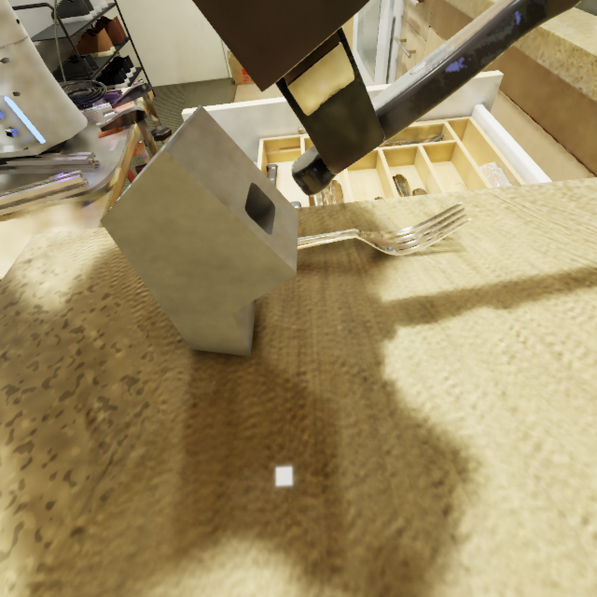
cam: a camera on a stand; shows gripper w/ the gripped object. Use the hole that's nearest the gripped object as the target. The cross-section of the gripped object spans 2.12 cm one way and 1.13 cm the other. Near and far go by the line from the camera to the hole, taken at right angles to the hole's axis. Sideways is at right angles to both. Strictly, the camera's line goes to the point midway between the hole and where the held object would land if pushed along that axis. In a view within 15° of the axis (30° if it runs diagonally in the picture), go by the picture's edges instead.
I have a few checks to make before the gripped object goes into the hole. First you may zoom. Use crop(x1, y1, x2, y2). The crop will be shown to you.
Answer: crop(170, 0, 540, 370)
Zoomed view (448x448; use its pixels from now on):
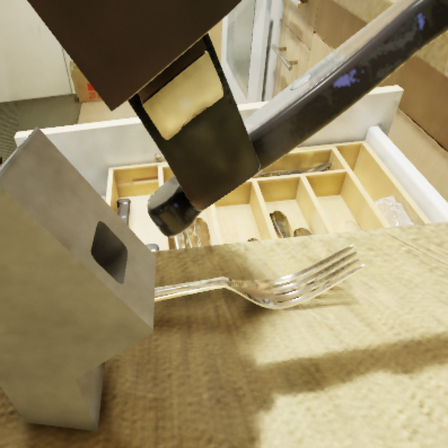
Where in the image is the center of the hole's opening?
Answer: [110, 251]
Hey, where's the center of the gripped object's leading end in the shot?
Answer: [154, 221]
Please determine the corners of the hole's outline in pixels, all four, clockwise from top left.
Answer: [98, 217], [128, 248], [123, 287], [89, 254]
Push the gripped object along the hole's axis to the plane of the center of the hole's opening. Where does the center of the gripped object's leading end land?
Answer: [115, 251]
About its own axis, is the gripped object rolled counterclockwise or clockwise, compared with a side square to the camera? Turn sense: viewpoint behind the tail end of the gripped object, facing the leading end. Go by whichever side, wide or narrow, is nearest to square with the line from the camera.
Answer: Counterclockwise
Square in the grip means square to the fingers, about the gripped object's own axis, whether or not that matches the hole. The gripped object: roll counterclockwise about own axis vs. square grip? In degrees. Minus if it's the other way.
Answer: -14
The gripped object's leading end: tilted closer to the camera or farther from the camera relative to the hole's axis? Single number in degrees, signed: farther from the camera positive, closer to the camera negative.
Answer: -9
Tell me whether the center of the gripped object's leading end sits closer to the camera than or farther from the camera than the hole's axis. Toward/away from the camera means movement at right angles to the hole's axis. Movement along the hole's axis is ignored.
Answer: Farther
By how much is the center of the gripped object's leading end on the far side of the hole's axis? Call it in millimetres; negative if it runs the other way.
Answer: 2.8
